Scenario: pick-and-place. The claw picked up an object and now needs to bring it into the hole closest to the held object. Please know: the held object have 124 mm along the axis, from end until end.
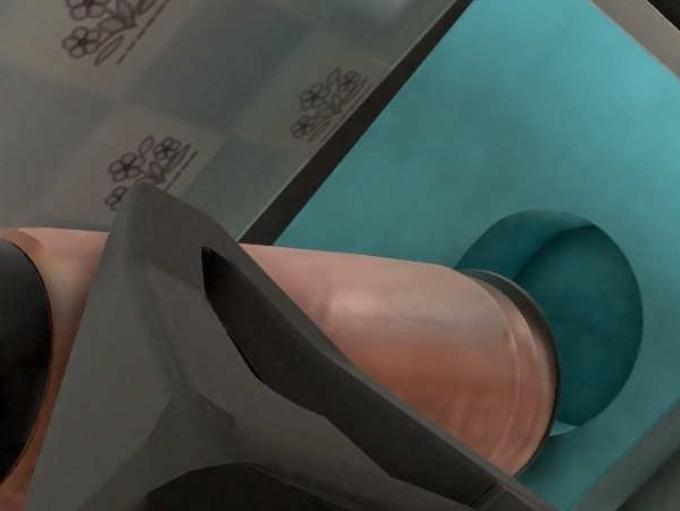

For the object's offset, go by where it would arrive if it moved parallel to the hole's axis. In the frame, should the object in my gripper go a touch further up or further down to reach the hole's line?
up

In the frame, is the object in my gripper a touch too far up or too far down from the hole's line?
down

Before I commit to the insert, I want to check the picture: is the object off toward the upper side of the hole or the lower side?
It's off toward the lower side in the picture.

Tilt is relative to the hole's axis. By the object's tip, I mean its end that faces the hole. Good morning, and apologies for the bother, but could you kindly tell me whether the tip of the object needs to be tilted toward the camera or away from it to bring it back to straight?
Away

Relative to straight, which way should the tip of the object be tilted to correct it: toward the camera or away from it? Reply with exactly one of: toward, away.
away

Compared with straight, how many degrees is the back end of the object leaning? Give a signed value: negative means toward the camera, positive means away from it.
+3.3°

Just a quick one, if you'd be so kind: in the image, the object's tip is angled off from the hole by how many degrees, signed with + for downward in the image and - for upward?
+1.8°

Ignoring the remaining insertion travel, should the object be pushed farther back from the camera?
No.
